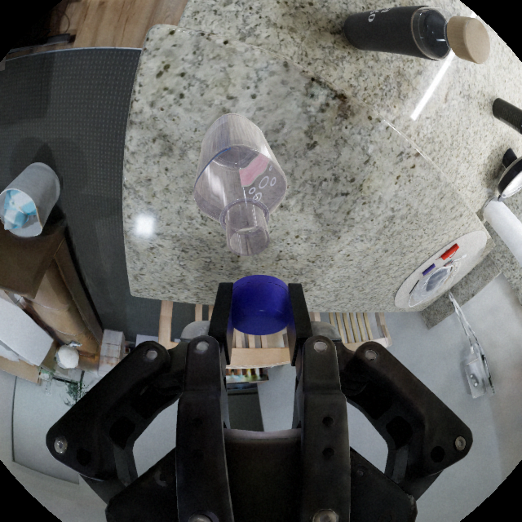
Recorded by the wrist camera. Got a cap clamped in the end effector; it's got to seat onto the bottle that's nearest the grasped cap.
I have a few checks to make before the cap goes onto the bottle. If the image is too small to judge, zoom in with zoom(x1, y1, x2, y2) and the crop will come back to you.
zoom(170, 200, 310, 340)
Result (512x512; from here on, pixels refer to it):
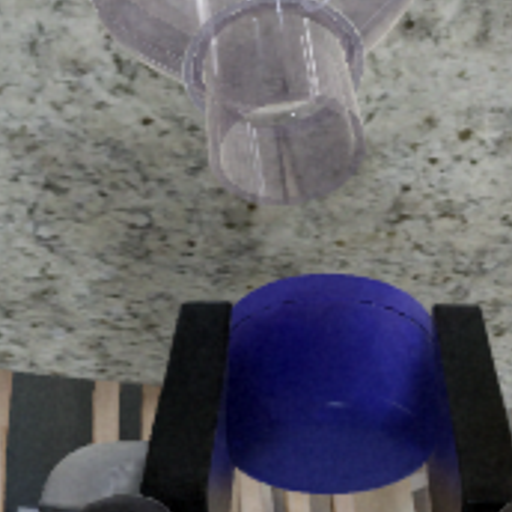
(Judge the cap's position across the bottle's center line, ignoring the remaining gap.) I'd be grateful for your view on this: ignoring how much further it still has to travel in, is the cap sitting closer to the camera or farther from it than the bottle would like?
farther
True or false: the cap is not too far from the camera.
False
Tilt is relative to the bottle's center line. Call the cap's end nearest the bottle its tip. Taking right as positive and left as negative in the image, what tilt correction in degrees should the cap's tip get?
-9°
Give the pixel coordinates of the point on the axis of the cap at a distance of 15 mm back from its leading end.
(328, 428)
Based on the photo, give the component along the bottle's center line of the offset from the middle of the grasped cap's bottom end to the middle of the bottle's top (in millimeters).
29.9 mm
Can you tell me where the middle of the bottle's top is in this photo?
(288, 152)
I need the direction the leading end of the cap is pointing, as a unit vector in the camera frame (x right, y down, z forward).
[0.00, -0.76, 0.65]
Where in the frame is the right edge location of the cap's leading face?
(433, 329)
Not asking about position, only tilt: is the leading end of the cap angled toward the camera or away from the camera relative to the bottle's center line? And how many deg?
Away, 1°
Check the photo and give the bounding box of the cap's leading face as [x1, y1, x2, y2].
[224, 271, 433, 385]
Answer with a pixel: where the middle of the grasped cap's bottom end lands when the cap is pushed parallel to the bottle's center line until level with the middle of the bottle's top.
(302, 182)
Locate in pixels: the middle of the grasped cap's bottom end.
(328, 334)
